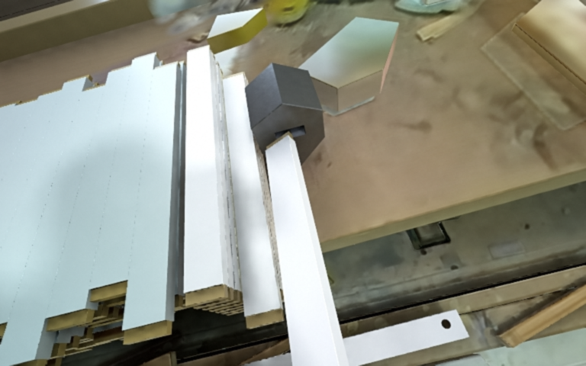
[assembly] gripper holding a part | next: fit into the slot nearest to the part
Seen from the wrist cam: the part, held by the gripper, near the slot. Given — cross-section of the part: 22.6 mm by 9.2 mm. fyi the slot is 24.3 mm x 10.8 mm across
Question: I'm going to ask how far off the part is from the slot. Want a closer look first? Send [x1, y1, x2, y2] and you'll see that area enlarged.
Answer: [180, 80, 330, 230]
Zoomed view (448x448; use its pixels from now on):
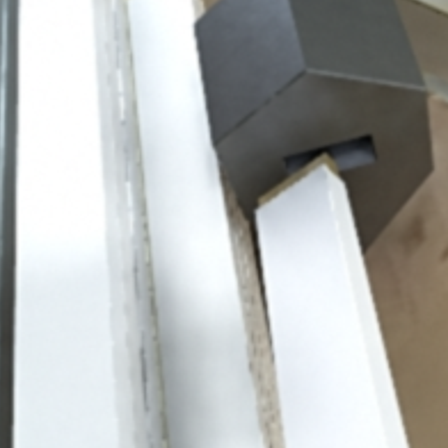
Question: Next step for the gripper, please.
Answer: Swing the part's tail end 9.2° away from the camera, pivoting on its leading end. Twist it 25.5° clockwise, as seen from its tail end. Move the part 10 mm right and 1 mm towards the camera. Then guide it straight in.
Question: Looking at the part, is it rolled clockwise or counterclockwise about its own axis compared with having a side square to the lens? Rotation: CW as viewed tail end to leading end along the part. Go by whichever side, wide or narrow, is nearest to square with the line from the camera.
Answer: counterclockwise
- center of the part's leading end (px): (296, 181)
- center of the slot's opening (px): (329, 159)
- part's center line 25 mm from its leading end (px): (308, 246)
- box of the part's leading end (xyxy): [257, 151, 335, 208]
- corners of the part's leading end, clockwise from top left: (257, 198), (324, 151), (335, 162), (269, 208)
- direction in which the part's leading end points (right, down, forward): [-0.15, -0.74, 0.65]
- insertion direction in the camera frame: [-0.19, -0.83, 0.52]
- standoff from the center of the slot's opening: 3 mm
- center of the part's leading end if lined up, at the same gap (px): (332, 169)
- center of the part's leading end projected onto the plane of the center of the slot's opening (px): (294, 171)
